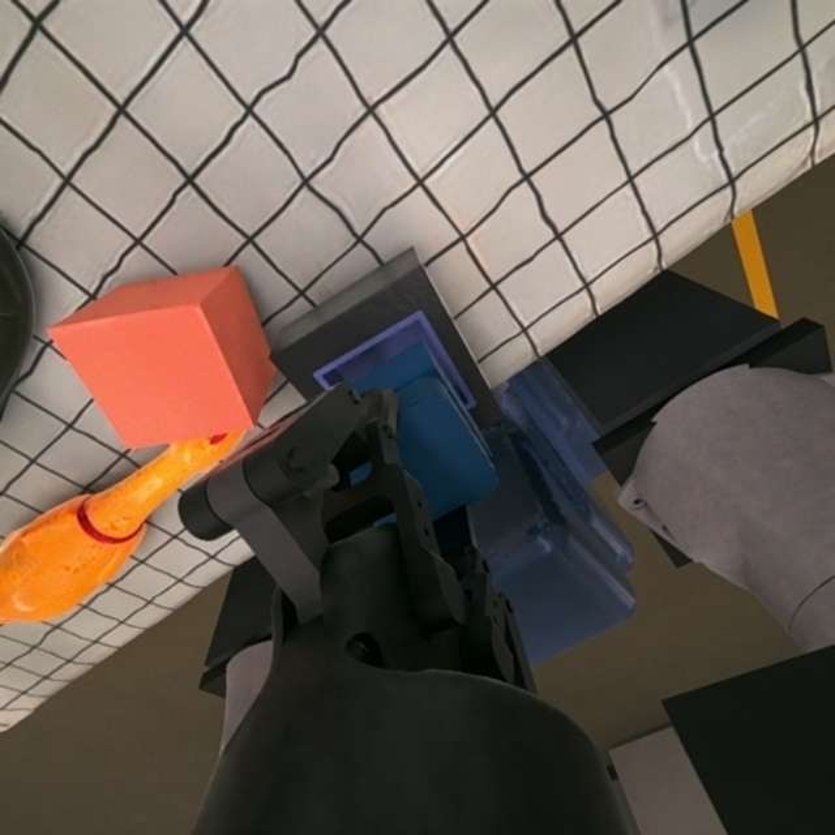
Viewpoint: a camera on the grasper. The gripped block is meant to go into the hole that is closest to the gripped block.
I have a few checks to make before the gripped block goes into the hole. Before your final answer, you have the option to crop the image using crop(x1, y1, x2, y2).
crop(160, 330, 500, 670)
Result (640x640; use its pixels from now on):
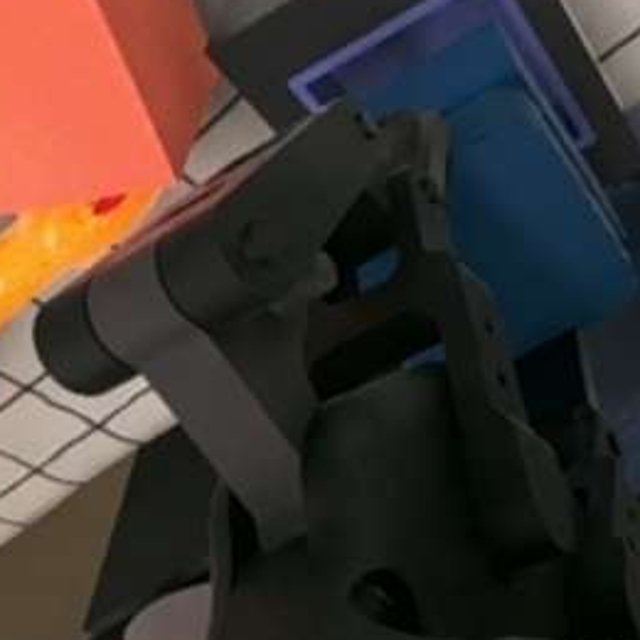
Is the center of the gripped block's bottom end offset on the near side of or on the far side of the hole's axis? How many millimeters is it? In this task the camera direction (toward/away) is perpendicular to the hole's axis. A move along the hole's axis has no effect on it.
0.7 mm to the far side
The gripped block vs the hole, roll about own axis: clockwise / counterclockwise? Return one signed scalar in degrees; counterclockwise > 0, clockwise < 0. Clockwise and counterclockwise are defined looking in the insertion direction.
1
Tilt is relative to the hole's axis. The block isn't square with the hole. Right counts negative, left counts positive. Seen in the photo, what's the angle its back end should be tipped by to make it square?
2°
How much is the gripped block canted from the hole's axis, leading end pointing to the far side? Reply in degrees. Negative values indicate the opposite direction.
6
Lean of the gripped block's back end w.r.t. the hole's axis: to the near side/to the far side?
near side
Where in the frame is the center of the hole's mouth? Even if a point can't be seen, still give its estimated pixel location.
x=448, y=112
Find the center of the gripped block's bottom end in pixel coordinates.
x=457, y=156
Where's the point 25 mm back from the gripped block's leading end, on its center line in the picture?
x=466, y=199
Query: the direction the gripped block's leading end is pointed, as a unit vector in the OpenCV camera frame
[-0.13, -0.46, 0.88]
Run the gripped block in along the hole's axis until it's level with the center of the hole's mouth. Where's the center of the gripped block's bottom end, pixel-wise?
x=452, y=114
